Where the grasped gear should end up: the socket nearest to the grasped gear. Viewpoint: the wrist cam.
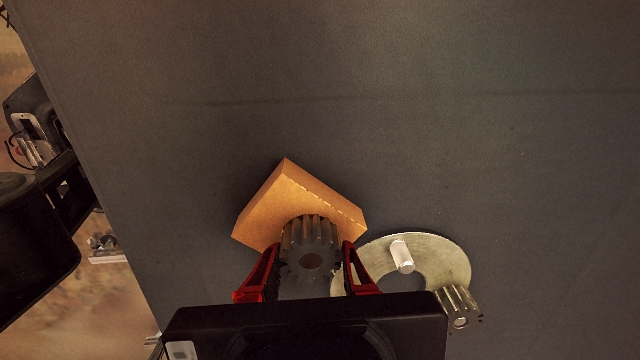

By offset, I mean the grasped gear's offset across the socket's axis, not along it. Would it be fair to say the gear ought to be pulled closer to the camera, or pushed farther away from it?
pushed
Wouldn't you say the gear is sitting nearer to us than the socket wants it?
Yes
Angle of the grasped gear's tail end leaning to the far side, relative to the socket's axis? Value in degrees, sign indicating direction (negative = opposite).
1
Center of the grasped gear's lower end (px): (310, 236)
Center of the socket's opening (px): (309, 237)
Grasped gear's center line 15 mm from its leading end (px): (310, 250)
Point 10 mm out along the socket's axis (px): (309, 246)
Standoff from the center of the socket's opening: 2.1 mm
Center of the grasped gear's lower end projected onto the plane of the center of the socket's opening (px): (310, 234)
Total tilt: 1°
